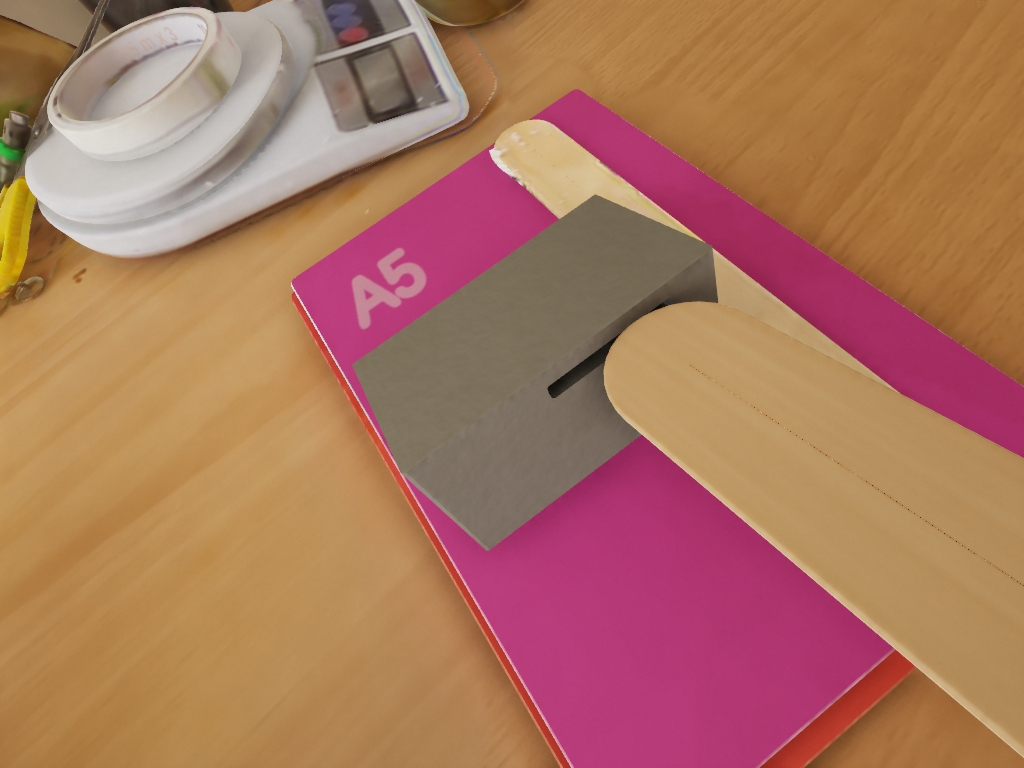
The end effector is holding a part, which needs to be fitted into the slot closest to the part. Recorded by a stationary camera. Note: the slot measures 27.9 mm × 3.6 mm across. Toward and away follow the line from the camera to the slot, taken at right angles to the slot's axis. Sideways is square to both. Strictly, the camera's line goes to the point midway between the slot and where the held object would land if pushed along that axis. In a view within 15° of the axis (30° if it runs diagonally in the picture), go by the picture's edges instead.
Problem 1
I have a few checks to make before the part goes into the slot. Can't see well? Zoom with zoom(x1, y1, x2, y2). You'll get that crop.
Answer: zoom(414, 20, 1024, 630)
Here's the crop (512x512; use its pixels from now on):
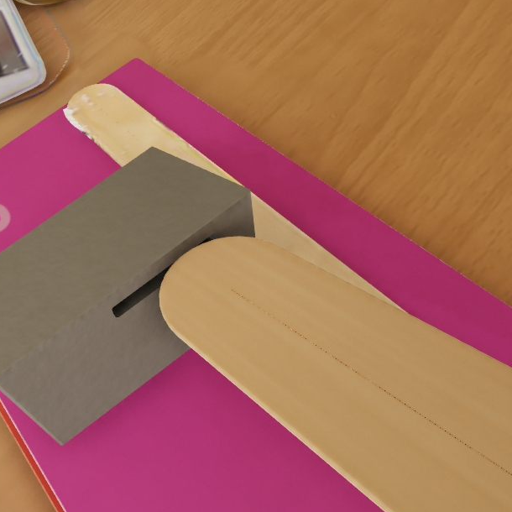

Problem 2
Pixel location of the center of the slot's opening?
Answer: (166, 275)

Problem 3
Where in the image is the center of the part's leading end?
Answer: (181, 258)

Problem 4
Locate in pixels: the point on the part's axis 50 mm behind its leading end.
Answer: (455, 443)

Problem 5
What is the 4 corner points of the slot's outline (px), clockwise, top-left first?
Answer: (110, 308), (216, 231), (218, 243), (116, 319)

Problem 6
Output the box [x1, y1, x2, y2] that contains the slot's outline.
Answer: [110, 231, 218, 319]

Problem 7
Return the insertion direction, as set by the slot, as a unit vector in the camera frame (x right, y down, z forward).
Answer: [-0.46, -0.53, 0.71]

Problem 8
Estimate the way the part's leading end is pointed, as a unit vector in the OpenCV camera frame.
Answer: [-0.54, -0.54, 0.64]

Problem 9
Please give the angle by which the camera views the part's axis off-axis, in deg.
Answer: 56°

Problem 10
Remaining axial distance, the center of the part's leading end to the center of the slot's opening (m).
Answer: 0.001 m

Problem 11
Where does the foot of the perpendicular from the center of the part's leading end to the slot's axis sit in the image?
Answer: (169, 278)

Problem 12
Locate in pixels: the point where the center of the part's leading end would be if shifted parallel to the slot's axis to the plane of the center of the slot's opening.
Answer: (177, 255)

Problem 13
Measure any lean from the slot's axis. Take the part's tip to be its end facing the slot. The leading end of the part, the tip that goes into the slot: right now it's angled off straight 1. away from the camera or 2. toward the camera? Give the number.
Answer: 2

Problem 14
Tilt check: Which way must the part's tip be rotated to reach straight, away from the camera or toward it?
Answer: The tip must be rotated 6° away from the camera.

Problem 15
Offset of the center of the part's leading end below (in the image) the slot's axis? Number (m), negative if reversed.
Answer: -0.005

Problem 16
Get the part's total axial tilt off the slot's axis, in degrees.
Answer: 6°
